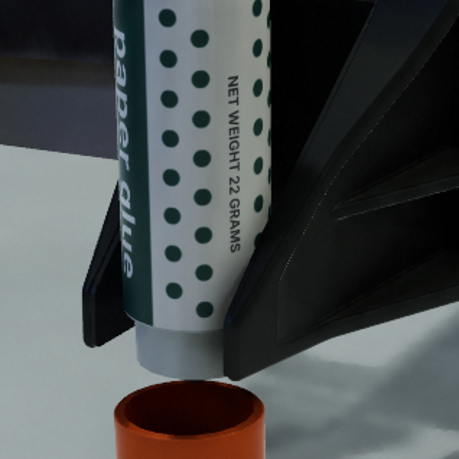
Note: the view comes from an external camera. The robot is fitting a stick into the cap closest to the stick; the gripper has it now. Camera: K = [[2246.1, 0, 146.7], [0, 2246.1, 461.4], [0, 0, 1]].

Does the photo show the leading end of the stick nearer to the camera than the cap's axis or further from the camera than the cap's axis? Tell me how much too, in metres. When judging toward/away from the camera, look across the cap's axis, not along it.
further, 0.0005 m
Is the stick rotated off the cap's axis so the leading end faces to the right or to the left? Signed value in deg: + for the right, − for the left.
0
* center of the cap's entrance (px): (189, 408)
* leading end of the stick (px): (198, 354)
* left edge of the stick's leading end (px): (135, 356)
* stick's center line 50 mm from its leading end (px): (193, 96)
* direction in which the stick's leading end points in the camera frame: [0.03, 0.90, 0.44]
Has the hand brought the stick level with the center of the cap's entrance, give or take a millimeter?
no
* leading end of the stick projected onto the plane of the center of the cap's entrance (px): (199, 407)
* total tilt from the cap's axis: 1 degree
